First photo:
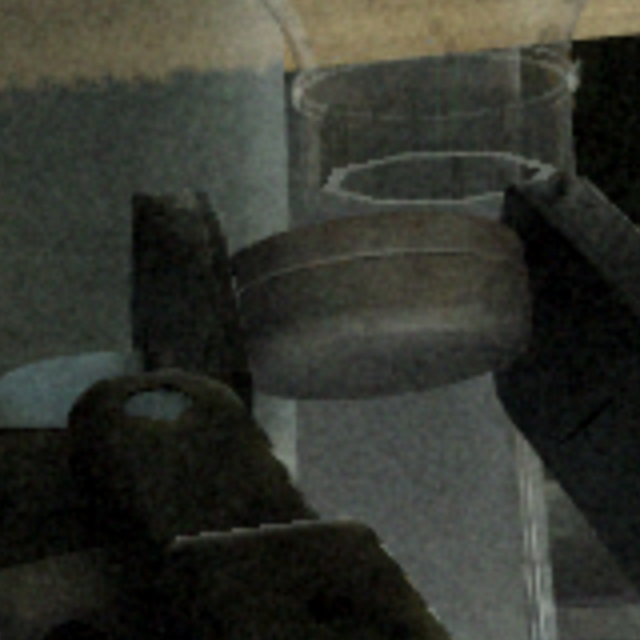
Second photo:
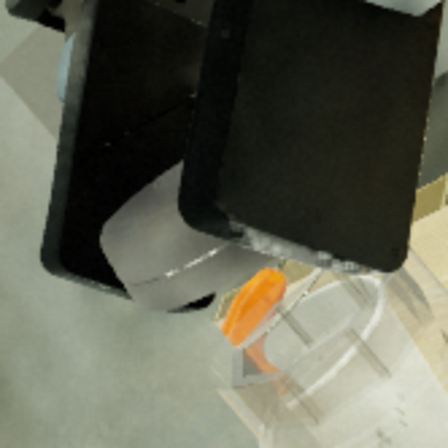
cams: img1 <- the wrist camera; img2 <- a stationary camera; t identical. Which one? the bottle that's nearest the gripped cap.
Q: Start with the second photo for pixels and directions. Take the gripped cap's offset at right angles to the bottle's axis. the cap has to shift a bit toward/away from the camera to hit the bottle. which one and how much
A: toward, 9 mm

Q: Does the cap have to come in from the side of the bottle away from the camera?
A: Yes

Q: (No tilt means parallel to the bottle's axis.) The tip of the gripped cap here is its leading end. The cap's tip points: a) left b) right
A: a

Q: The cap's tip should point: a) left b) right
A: b
